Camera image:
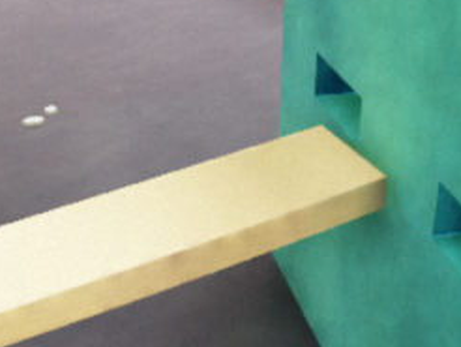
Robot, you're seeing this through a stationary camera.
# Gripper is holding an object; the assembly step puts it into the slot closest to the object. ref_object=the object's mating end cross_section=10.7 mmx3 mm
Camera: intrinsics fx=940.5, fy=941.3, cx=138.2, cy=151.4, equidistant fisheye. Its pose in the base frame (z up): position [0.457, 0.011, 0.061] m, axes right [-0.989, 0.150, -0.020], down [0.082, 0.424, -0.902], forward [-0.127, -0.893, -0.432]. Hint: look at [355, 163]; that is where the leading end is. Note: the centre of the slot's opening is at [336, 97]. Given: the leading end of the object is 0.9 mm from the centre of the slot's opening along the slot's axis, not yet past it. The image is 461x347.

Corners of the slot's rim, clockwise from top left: [316, 51], [362, 98], [358, 148], [314, 96]
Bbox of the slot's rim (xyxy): [314, 51, 362, 148]
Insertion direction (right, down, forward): [0.99, -0.08, 0.13]
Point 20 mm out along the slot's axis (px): [124, 113]
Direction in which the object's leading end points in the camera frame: [0.91, -0.27, 0.32]
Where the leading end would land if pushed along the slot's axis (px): [365, 162]
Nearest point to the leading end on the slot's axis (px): [327, 98]

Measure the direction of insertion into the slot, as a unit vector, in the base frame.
[-1.00, 0.00, 0.00]

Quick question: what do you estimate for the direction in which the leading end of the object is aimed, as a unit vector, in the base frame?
[-0.96, -0.27, 0.09]

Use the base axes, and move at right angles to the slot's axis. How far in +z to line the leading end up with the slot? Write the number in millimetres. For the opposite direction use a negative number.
2.8

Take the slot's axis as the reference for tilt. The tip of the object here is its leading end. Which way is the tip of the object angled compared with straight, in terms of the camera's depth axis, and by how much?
Away from the camera, 11.9°

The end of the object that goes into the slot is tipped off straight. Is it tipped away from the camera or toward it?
away

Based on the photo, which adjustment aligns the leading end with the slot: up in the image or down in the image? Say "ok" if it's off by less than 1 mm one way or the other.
Up

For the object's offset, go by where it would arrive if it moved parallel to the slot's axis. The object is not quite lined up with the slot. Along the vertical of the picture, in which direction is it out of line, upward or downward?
Downward

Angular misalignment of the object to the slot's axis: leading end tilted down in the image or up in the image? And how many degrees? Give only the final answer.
Up, 11.3°

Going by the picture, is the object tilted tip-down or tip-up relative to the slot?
tip-up

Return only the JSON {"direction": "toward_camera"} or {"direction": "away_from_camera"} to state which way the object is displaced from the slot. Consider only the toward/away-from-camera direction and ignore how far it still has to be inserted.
{"direction": "toward_camera"}
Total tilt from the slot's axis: 16.4°
